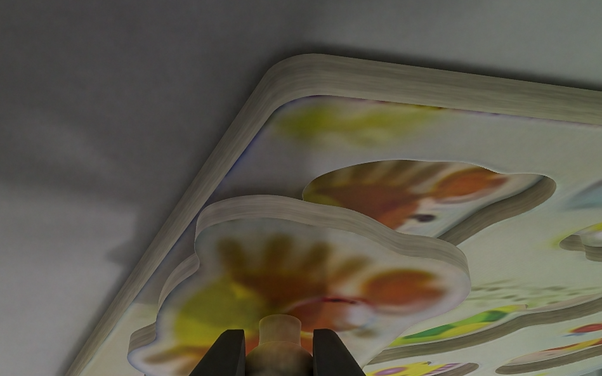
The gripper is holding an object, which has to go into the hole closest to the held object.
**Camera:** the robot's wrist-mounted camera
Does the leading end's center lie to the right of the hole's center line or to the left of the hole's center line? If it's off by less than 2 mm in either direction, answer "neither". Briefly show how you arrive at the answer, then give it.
Leading end at [288, 308], hole at [373, 241]
Gap along the axis ≈ 9.7 mm
Pushed straight in, it lands at [281, 253]
Its miss has a component of 93.3 px to the left
Scale that way ≈ 5.8 px/mm
Offset = 93.3 / 5.8 = 16.1 mm
So: Left

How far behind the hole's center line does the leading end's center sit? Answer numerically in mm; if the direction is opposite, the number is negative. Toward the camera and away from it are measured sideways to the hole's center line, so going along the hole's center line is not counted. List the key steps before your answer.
Leading end at [288, 308], hole at [373, 241]
Gap along the axis ≈ 9.7 mm
Pushed straight in, it lands at [281, 253]
Its miss has a component of 2.3 px toward the viewer
Scale that way ≈ 1.89 px/mm
Offset = 2.3 / 1.89 = 1.2 mm
So: -1.2

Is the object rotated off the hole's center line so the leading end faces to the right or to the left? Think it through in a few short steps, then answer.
Leading end at [288, 308]
10 mm back along its center line: [287, 365]
If it were straight, that would be at [296, 368]
The difference has a component of 7.1 px to the left
At about 6.28 px/mm, that's 7.1 / 6.28 = 1.1 mm
Its back end leans asin(1.1 / 10) = 6° that way, so its leading end points to the right
So: Right

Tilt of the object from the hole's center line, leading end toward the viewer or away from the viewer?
Away
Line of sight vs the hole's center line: 71°
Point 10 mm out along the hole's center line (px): [384, 296]
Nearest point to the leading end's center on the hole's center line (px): [383, 294]
